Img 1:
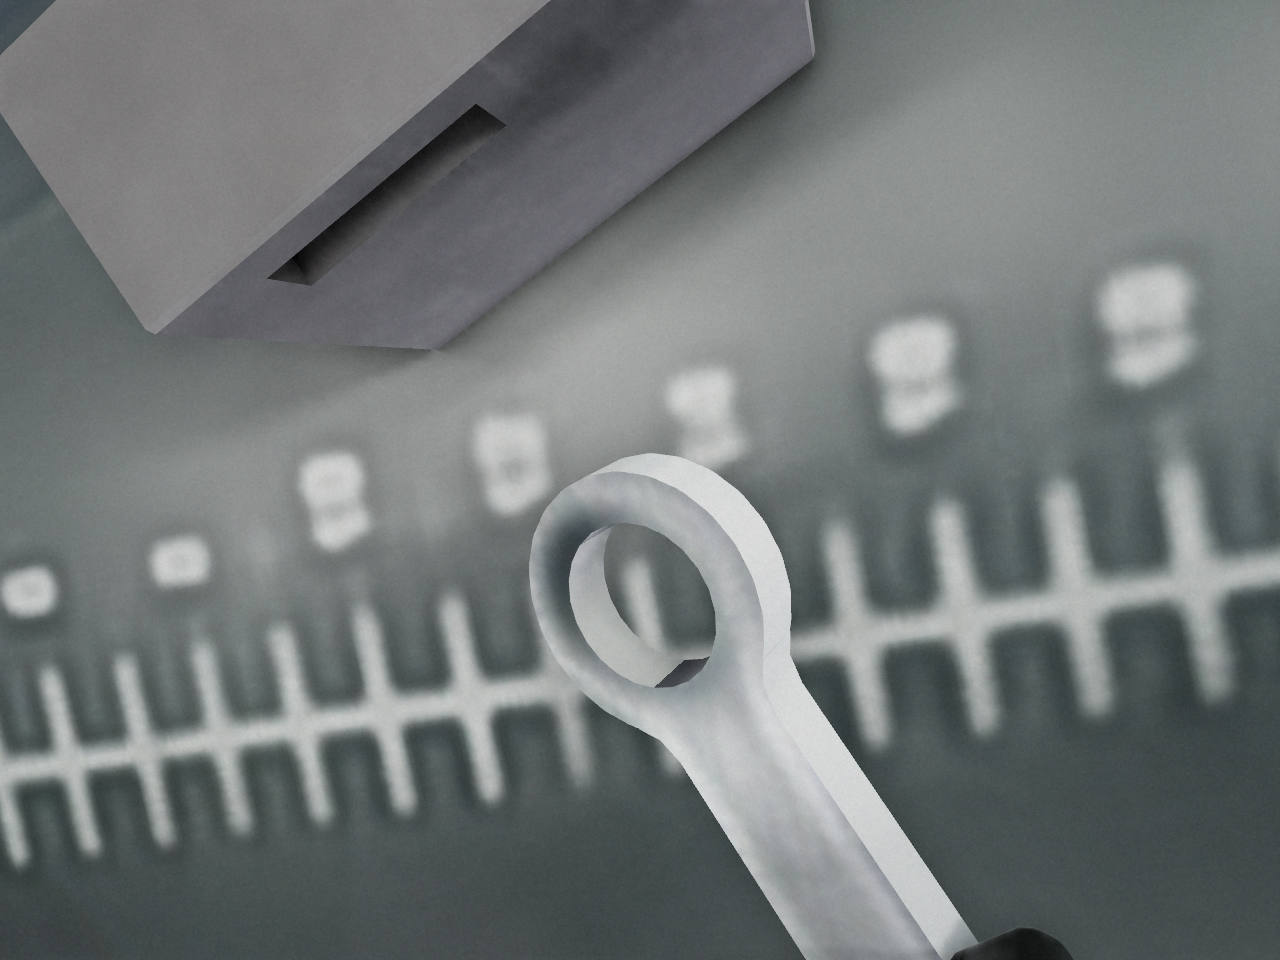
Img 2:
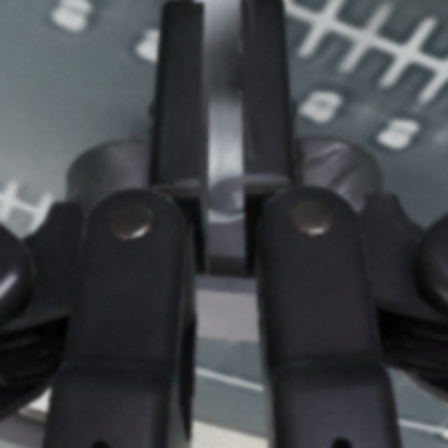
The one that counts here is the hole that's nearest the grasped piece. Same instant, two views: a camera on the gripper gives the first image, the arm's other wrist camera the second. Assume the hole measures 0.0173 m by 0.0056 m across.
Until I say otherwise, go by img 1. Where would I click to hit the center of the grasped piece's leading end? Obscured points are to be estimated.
(583, 478)
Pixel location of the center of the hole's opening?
(387, 201)
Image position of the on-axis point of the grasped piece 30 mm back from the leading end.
(861, 902)
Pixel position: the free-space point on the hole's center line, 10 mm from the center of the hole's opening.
(475, 329)
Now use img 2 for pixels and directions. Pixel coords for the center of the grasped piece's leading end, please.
(228, 213)
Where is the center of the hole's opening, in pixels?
(238, 267)
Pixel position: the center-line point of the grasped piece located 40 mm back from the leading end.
(222, 65)
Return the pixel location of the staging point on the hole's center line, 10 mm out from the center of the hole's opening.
(236, 239)
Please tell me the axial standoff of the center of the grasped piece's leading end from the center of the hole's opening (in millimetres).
21.9 mm
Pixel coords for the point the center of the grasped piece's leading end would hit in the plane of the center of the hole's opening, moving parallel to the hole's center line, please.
(231, 276)
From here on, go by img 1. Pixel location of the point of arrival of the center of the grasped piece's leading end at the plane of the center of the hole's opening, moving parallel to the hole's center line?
(381, 184)
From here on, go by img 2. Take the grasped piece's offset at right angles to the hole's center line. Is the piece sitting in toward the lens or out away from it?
in
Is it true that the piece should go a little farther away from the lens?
Yes
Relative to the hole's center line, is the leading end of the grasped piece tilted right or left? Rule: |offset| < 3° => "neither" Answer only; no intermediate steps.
neither
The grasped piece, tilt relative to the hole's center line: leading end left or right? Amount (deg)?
left, 1°
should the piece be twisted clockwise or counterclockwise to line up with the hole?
clockwise
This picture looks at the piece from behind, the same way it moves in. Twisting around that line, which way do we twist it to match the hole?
Clockwise.
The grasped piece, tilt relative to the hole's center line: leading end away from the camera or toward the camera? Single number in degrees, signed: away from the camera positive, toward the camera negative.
1
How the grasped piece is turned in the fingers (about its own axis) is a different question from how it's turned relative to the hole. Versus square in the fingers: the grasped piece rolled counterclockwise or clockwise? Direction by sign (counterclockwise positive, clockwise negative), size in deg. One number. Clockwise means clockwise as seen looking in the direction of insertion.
14
